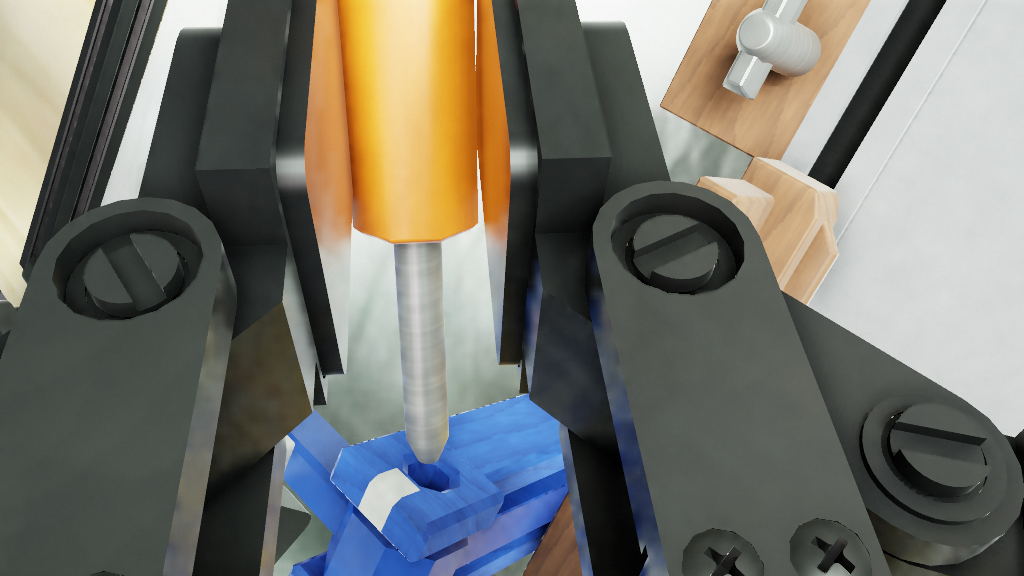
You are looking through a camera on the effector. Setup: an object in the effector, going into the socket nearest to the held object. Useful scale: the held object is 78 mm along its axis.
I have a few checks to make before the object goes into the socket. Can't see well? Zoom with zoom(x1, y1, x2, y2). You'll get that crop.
zoom(350, 290, 610, 550)
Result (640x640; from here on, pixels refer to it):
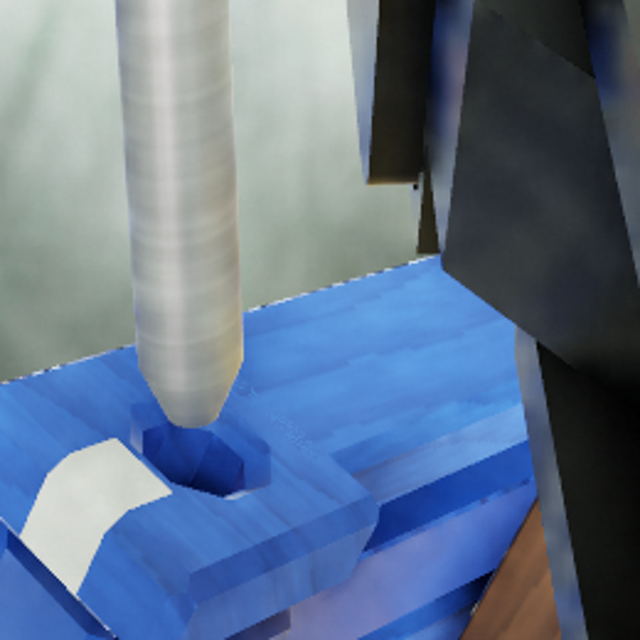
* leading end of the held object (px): (193, 416)
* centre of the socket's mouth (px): (199, 445)
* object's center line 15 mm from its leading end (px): (181, 188)
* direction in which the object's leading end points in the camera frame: [0.00, 0.91, 0.42]
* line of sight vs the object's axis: 54°
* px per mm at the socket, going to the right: 16.9
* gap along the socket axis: 3.6 mm
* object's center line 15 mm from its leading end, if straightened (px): (294, 204)
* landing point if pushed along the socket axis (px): (170, 465)
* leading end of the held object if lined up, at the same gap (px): (223, 397)
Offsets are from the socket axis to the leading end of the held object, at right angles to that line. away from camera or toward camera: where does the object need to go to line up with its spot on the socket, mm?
away from camera, 3.1 mm
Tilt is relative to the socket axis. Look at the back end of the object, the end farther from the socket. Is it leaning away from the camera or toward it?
Toward it
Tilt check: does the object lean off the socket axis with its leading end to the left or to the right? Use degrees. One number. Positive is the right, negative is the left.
+23
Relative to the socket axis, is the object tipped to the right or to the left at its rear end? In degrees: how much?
23° left
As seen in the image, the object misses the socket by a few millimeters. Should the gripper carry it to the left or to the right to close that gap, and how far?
To the right, 1.1 mm
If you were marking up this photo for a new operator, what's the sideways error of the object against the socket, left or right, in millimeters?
Left, 1.1 mm
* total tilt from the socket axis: 24°
